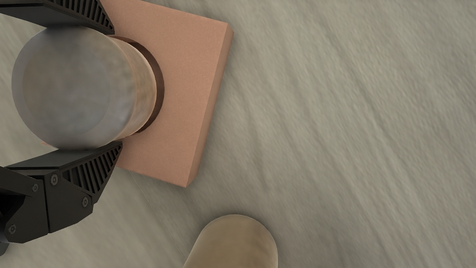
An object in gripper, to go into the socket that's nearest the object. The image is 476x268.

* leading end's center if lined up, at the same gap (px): (110, 87)
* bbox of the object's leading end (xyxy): [61, 38, 157, 138]
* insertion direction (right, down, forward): [0.12, -0.13, 0.98]
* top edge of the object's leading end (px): (107, 38)
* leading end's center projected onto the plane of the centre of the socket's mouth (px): (114, 89)
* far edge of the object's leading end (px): (61, 88)
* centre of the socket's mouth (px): (115, 88)
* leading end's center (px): (108, 89)
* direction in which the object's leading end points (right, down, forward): [0.10, -0.14, 0.99]
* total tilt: 1°
